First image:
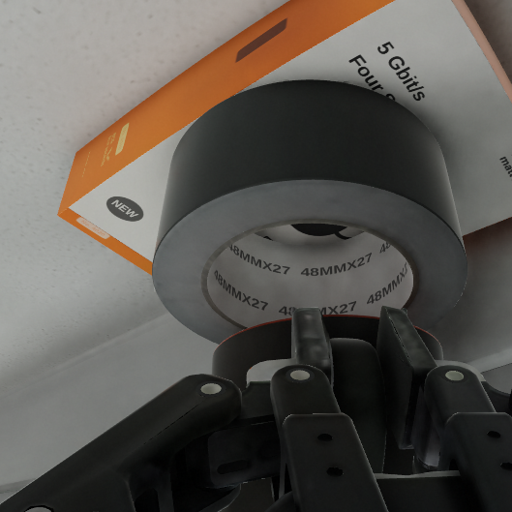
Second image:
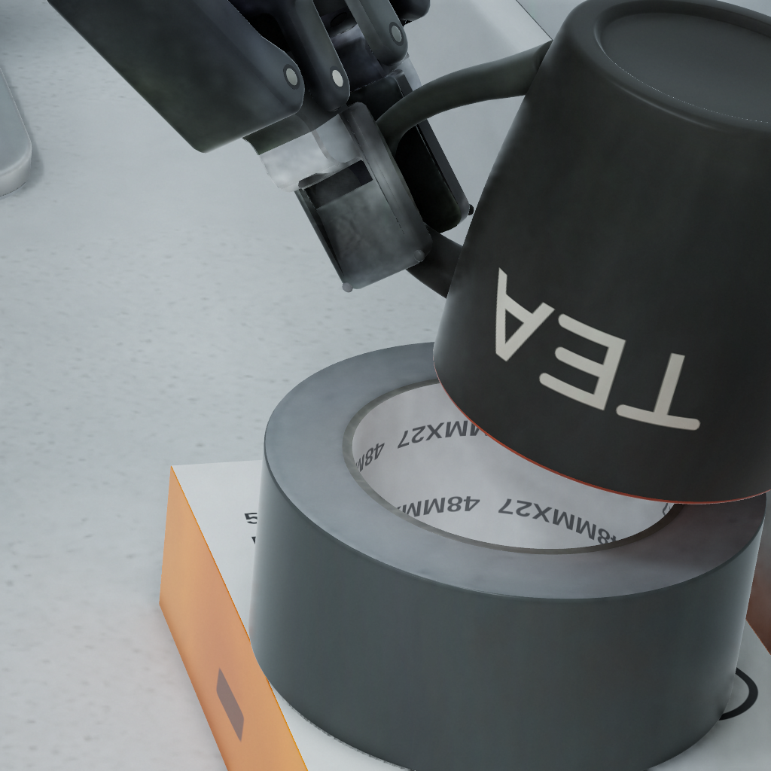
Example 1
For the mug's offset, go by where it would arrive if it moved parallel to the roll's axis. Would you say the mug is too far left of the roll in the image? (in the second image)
No

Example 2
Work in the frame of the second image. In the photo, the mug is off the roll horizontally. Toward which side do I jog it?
The left side

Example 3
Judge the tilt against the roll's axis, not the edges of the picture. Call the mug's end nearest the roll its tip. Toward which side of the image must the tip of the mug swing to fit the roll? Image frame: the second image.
Right
